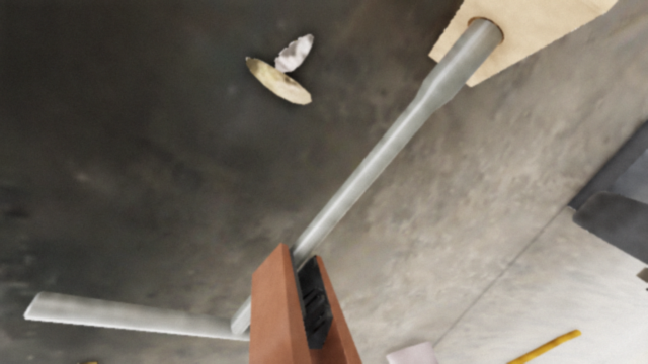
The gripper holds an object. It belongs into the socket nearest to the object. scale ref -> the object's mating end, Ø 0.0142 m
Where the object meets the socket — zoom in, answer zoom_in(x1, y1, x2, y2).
zoom_in(370, 0, 540, 170)
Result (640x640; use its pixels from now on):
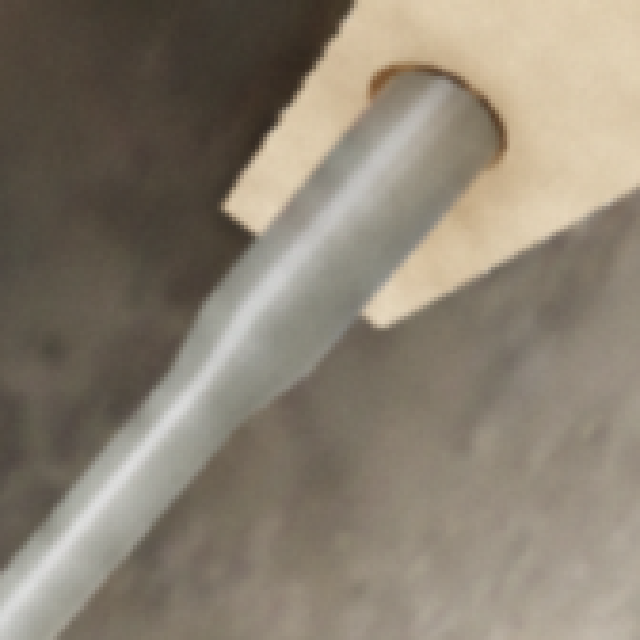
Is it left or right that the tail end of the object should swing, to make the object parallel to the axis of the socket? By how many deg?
Right, 1°
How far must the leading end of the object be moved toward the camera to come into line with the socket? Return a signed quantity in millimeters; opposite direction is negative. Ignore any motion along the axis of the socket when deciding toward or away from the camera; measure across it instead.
-3.2
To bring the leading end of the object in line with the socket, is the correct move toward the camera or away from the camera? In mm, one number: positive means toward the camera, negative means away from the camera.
-3.2
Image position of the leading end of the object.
(437, 122)
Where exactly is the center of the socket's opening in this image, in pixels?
(434, 120)
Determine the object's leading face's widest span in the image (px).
132 px
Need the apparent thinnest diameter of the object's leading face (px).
79 px
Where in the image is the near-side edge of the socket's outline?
(466, 81)
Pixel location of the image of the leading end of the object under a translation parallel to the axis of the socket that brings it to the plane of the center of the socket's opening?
(448, 108)
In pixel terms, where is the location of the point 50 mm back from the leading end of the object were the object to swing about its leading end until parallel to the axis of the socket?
(129, 494)
